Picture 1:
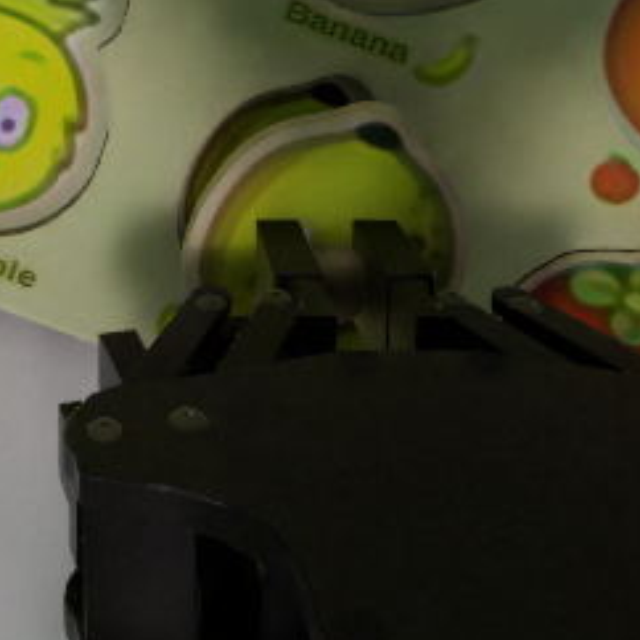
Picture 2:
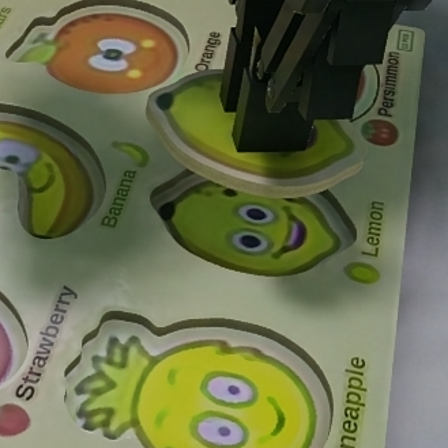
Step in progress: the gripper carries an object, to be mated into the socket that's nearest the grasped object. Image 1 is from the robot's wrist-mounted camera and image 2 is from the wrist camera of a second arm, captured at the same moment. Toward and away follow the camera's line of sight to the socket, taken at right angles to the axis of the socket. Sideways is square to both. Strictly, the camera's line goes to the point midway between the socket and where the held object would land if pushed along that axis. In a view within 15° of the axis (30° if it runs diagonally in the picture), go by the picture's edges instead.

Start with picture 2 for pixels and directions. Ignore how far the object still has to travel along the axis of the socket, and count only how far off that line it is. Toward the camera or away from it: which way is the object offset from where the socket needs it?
Toward
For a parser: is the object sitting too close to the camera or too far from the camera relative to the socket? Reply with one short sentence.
It is too close to the camera.
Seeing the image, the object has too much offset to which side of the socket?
The left
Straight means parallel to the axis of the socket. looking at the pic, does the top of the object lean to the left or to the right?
right
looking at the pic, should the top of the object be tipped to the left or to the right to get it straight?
left
